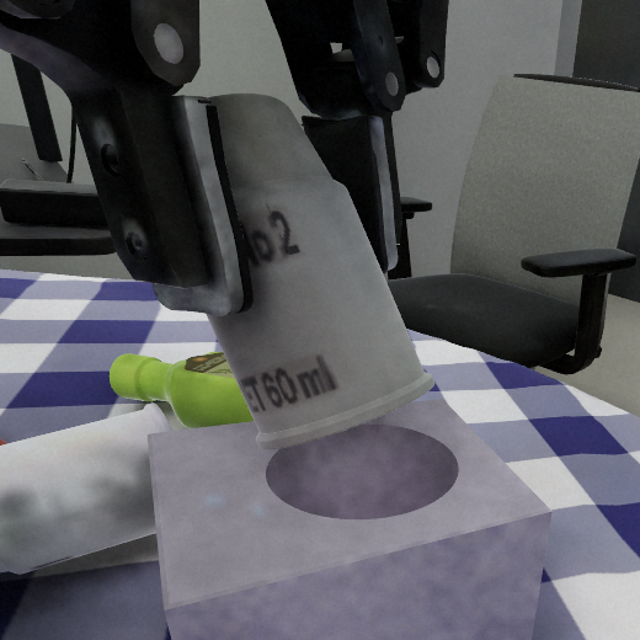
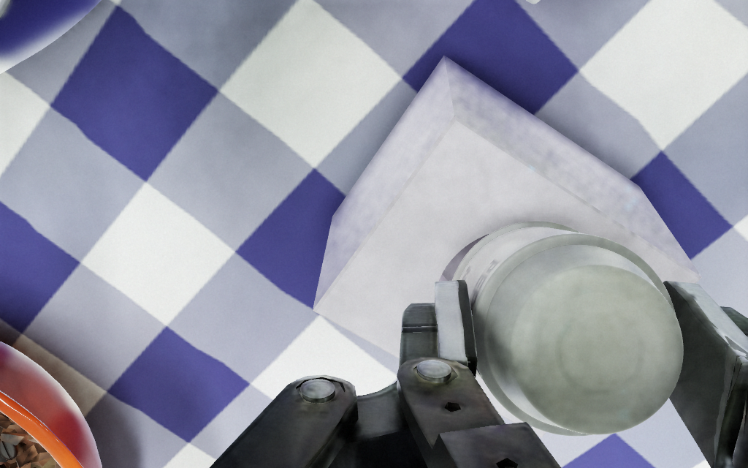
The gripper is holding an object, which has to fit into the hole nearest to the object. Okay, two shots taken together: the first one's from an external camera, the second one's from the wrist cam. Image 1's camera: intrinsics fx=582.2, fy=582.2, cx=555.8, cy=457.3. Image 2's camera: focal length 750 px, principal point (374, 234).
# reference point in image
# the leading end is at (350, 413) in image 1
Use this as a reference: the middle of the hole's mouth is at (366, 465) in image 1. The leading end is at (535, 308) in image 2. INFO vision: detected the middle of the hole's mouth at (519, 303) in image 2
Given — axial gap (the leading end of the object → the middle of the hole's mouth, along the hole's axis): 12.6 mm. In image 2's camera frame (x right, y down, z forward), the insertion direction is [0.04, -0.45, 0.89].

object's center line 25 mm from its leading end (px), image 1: (309, 318)
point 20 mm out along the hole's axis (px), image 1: (364, 395)
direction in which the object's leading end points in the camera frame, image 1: [0.29, 0.90, 0.32]
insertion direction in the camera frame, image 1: [-0.14, 0.86, 0.49]
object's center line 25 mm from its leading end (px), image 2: (551, 320)
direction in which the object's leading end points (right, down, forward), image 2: [0.06, 0.00, 1.00]
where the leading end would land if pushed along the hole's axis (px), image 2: (528, 284)
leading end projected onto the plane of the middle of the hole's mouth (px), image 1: (352, 455)
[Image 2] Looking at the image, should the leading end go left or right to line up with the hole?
left
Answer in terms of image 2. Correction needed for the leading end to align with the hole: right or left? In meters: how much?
0.004 m left
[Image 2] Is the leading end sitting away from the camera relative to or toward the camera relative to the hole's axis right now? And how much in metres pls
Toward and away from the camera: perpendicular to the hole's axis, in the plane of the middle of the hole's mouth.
0.005 m toward
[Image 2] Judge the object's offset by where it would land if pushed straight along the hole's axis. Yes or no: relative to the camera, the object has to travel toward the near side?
No
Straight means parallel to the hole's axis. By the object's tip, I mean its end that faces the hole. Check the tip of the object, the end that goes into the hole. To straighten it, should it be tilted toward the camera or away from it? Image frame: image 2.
Toward the camera
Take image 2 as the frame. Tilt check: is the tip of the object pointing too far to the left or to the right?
left
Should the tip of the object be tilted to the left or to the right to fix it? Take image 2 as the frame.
The tip should be tilted to the right.
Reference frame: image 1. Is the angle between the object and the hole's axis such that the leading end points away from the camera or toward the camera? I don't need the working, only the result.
toward
